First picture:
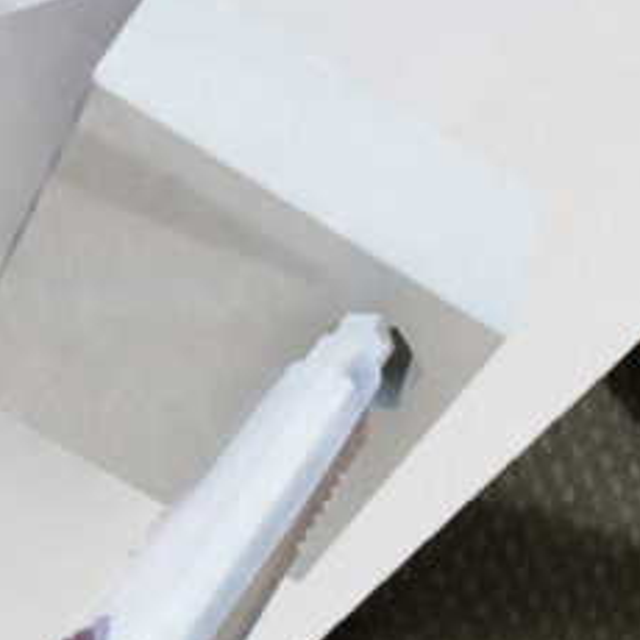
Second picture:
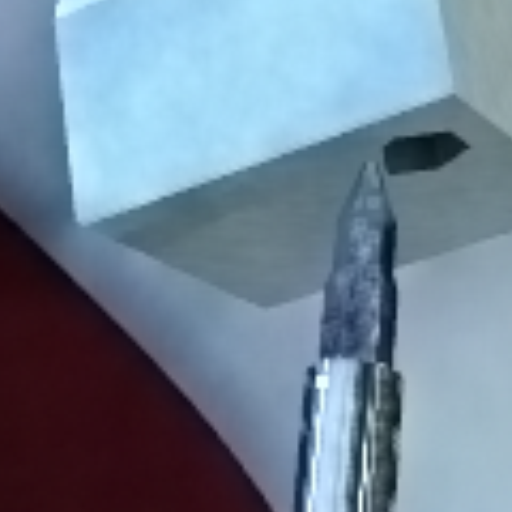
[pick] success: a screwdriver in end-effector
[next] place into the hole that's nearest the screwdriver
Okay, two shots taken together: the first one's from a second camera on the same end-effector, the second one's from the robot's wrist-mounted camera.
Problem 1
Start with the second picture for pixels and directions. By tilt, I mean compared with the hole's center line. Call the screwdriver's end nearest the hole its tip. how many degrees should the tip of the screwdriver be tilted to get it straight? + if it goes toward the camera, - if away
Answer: +5°

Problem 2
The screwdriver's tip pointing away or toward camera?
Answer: away

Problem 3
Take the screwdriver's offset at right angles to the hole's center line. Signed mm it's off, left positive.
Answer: 4.5 mm

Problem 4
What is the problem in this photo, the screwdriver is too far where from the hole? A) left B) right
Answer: A

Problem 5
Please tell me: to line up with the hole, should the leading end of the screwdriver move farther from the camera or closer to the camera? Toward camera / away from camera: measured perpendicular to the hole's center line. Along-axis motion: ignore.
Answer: farther

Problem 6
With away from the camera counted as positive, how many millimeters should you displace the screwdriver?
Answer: 5.1 mm

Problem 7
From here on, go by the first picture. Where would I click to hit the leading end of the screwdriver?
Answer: [378, 319]

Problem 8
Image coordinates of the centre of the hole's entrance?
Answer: [367, 365]

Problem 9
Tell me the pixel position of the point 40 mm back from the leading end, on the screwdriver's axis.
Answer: [238, 522]

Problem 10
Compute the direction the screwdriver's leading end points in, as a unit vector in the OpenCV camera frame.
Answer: [0.34, -0.52, 0.79]

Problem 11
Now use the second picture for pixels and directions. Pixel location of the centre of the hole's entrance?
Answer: [417, 153]

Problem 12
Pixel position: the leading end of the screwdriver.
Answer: [371, 165]

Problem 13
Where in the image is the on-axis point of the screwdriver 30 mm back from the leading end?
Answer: [347, 464]

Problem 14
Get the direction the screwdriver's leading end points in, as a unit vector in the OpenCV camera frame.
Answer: [0.11, -0.92, 0.38]

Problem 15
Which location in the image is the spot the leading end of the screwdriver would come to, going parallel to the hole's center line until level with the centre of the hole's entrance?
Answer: [367, 141]

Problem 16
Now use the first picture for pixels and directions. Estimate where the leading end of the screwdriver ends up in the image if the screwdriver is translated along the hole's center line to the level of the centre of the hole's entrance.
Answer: [383, 303]
